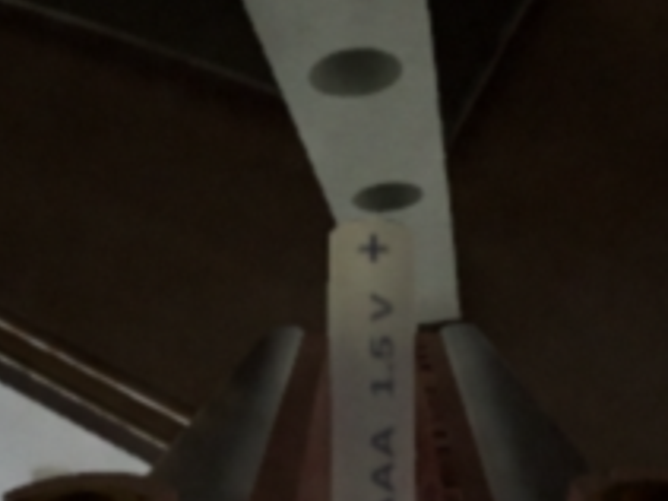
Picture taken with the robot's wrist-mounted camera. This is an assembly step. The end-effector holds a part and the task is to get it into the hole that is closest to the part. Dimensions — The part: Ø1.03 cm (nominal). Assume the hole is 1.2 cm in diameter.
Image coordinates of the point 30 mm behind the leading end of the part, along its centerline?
(373, 467)

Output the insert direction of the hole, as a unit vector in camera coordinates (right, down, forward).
[-0.11, -0.99, 0.11]

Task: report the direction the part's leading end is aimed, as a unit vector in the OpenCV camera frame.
[0.00, -0.99, 0.13]

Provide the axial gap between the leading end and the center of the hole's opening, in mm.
20.5 mm

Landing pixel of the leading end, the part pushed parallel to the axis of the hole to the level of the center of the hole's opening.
(354, 83)

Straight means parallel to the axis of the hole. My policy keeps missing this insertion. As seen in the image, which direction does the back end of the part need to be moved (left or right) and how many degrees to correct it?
Right, 6 degrees

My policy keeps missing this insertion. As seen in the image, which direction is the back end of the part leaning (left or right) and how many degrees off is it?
Left, 6 degrees

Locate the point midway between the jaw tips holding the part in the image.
(372, 419)

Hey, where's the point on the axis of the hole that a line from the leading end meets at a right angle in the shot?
(373, 217)

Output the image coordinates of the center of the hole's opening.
(355, 73)

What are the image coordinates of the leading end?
(371, 225)

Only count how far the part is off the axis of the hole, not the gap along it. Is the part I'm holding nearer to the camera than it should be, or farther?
It's farther than it should be.

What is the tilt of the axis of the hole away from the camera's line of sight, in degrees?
58°

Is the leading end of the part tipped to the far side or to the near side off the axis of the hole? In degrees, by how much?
Far side, 2°
